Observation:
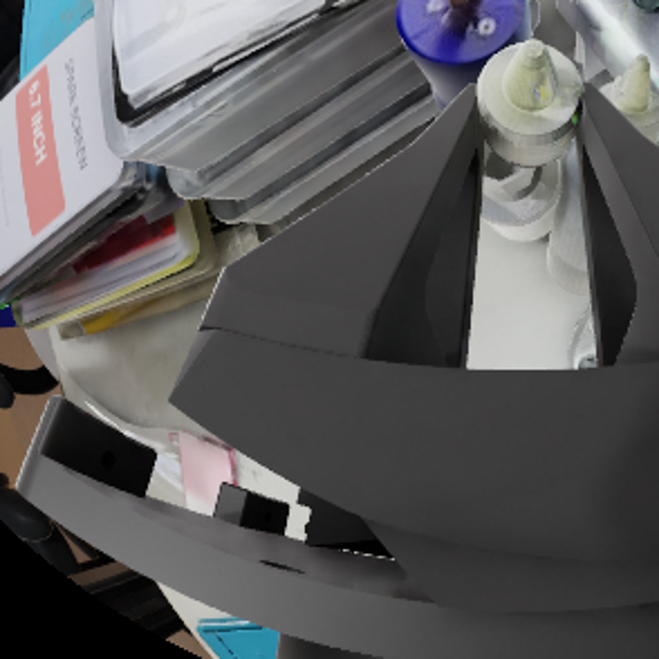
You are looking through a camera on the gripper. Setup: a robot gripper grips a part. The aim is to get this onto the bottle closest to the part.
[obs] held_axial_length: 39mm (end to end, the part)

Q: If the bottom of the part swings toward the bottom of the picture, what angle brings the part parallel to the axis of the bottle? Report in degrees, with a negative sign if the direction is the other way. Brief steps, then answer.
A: Bottom at (527, 123)
30 mm back along its center line: (528, 68)
If it were straight, that would be at (512, 77)
The difference has a component of 8.4 px toward the top of the picture
At about 4.95 px/mm, that's 8.4 / 4.95 = 1.7 mm
Its back end leans asin(1.7 / 30) = 3° that way, so its bottom points toward the bottom of the picture
So: -3
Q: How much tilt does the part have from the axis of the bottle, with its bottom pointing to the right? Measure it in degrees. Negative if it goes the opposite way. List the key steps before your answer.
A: Bottom at (527, 123)
30 mm back along its center line: (528, 68)
If it were straight, that would be at (512, 77)
The difference has a component of 16.7 px to the right
At about 5.35 px/mm, that's 16.7 / 5.35 = 3.1 mm
Its back end leans asin(3.1 / 30) = 6° that way, so its bottom points to the left
So: -6
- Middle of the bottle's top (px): (498, 155)
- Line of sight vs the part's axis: 20°
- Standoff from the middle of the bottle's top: 25.3 mm
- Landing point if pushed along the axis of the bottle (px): (536, 148)
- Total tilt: 7°
